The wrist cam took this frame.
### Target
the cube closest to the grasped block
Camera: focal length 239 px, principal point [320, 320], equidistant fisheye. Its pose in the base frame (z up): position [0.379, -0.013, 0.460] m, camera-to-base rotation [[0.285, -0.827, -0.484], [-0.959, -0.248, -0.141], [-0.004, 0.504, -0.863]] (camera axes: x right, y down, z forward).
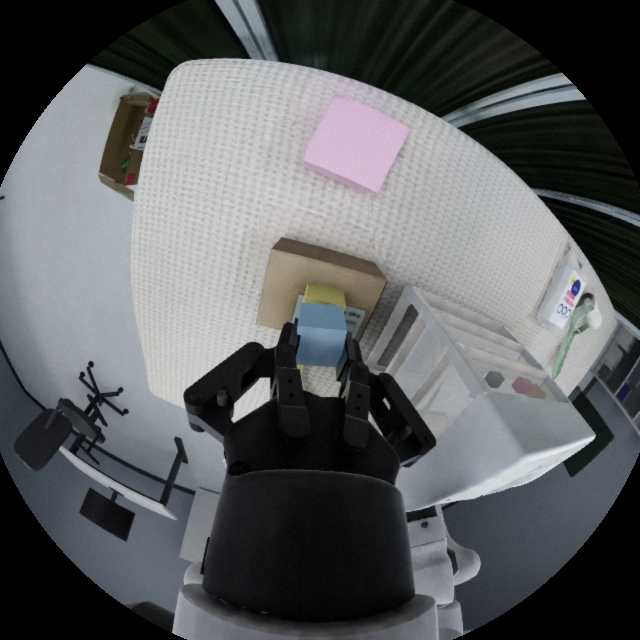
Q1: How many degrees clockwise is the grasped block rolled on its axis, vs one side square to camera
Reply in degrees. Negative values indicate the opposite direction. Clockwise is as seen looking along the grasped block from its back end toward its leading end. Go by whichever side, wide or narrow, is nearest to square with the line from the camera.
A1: 5
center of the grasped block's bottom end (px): [319, 322]
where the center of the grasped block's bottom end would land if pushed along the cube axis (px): [319, 317]
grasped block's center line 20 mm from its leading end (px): [319, 336]
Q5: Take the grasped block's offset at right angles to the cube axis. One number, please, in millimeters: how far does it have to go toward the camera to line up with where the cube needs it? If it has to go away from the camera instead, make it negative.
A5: -2.2 mm
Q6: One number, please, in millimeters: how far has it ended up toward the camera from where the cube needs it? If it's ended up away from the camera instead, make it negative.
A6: +2.2 mm
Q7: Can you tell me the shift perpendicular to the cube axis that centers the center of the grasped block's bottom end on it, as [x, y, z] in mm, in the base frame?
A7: [-2.0, -0.9, 0.0]
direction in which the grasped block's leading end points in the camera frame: [0.00, -0.52, 0.85]
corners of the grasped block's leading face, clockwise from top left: [300, 302], [342, 305], [337, 340], [298, 337]
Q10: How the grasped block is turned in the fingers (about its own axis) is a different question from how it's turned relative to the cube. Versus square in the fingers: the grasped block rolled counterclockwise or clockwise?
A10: counterclockwise
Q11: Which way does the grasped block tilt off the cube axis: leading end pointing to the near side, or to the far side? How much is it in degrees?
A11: near side, 1°
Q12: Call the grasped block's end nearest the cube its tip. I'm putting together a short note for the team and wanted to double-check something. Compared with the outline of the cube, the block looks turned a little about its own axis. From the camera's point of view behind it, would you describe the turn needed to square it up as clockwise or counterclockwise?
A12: Clockwise
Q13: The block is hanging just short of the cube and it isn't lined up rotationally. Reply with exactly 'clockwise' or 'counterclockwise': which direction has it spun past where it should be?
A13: counterclockwise
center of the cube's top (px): [320, 319]
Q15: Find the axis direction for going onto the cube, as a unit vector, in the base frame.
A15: [0.00, 0.00, -1.00]
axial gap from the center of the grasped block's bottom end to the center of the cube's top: 8.5 mm
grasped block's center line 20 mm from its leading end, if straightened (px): [319, 335]
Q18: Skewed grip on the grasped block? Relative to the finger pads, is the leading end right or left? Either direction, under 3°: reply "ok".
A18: ok
